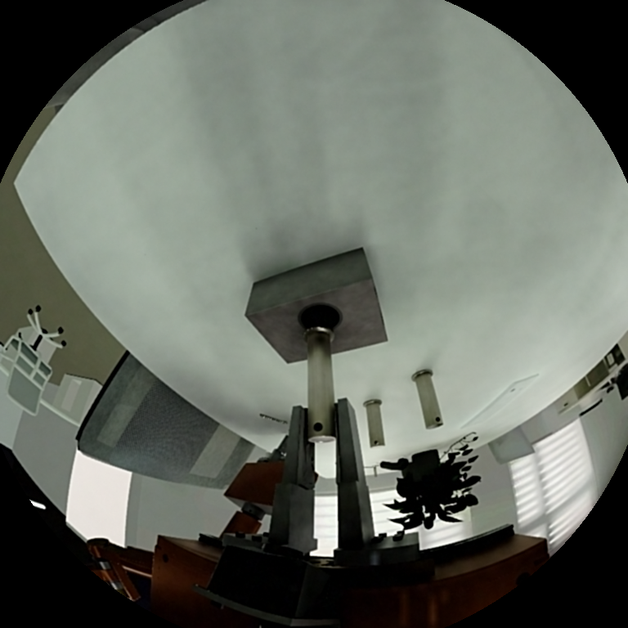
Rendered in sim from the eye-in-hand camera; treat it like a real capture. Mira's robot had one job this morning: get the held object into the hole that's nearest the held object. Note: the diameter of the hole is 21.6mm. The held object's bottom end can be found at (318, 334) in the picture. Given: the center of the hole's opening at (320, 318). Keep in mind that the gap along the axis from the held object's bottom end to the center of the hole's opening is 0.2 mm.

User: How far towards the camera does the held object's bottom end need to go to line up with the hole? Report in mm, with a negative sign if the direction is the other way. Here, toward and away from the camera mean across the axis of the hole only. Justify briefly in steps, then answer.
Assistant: Leading end at (318, 334), hole at (320, 318)
Gap along the axis ≈ 0.2 mm
Pushed straight in, it lands at (318, 333)
Its miss has a component of 14.9 px farther from the camera
Scale that way ≈ 1.11 px/mm
Offset = 14.9 / 1.11 = 13.4 mm
Answer: 13.4
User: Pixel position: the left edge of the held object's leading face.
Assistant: (302, 334)
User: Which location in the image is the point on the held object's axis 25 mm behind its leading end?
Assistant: (320, 370)
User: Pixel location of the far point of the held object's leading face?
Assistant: (318, 343)
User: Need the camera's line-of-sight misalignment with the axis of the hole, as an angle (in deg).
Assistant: 48
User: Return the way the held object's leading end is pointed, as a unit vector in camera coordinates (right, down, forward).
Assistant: [-0.02, -0.72, 0.69]
